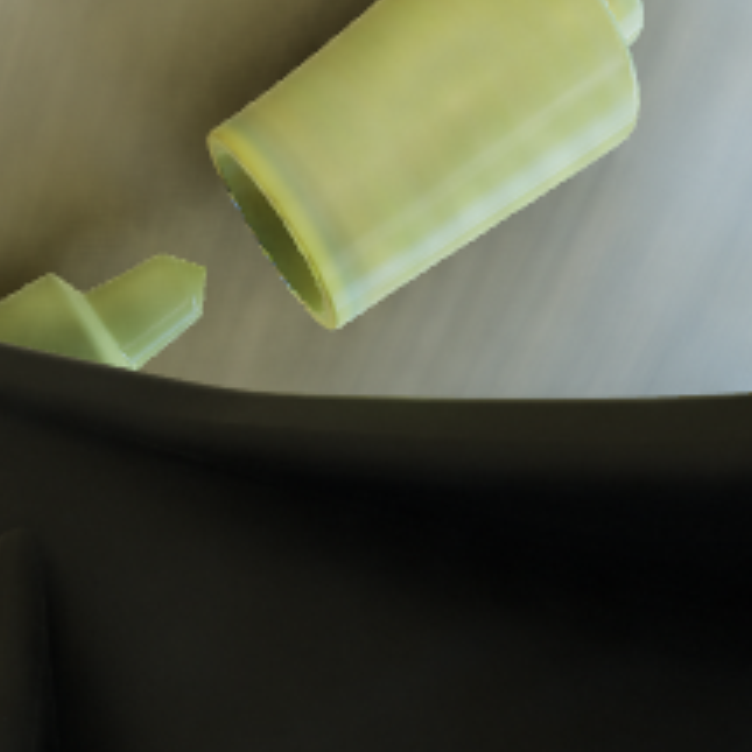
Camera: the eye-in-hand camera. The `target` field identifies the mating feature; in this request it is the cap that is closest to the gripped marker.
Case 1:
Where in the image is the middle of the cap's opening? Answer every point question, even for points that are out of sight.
[270, 232]

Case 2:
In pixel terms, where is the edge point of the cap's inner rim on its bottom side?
[321, 313]

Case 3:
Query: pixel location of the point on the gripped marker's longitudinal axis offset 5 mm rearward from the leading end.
[144, 309]

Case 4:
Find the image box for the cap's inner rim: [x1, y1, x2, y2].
[218, 151, 324, 312]

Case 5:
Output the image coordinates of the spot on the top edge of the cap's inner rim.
[218, 152]

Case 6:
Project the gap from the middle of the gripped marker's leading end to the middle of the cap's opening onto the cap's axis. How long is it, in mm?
4.5 mm

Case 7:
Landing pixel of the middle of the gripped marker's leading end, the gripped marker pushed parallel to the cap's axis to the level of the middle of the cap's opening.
[260, 230]

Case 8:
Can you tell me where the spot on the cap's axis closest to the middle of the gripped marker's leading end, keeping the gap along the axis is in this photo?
[213, 271]

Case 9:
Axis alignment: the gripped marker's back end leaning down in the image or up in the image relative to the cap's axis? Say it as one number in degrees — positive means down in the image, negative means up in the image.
1

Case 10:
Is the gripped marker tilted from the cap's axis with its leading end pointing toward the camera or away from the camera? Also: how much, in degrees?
Away, 1°

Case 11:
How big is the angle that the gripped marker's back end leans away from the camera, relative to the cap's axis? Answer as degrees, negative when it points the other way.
-1

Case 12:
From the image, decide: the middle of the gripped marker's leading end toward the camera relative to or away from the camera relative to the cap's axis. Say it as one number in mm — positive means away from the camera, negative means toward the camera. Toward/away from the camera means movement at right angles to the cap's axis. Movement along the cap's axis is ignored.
3.6
